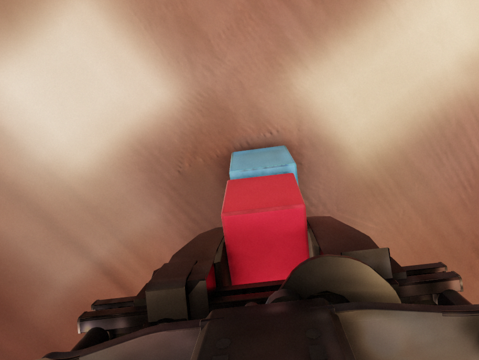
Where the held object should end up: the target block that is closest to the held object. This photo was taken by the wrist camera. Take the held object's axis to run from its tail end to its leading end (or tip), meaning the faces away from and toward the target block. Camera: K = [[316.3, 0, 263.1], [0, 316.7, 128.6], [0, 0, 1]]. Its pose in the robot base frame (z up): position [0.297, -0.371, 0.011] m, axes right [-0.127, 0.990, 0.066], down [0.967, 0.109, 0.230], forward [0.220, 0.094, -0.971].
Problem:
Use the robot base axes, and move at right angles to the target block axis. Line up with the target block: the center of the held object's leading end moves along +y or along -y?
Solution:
+y

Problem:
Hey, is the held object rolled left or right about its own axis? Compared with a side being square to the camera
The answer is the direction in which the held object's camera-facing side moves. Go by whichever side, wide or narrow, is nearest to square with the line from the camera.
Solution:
Left

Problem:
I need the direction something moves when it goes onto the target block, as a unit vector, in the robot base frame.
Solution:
[0.00, 0.00, -1.00]

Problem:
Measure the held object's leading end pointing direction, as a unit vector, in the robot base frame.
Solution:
[-0.01, 0.03, -1.00]

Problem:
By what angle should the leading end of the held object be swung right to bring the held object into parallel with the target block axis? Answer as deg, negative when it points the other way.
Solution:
-2

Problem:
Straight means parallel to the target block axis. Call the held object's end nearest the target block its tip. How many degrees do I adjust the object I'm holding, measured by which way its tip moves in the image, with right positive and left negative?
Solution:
-2°

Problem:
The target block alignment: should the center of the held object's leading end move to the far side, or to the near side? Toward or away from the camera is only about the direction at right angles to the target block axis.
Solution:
Near side

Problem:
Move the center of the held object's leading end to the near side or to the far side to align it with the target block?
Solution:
Near side

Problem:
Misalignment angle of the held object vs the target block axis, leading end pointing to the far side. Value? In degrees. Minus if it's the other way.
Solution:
0

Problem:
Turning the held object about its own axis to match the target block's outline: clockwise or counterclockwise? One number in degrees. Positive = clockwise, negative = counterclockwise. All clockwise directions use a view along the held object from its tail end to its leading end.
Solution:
-1

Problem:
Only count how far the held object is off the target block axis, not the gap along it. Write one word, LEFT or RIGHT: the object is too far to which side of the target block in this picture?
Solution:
LEFT

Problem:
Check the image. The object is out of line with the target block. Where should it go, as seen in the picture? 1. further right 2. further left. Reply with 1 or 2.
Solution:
1
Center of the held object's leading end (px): (267,239)
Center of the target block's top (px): (271,230)
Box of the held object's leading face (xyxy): [226, 172, 304, 300]
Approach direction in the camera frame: [-0.07, -0.23, 0.97]
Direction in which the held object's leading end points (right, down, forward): [-0.03, -0.24, 0.97]
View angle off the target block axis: 31°
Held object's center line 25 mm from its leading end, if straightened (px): (273,278)
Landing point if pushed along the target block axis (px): (267,237)
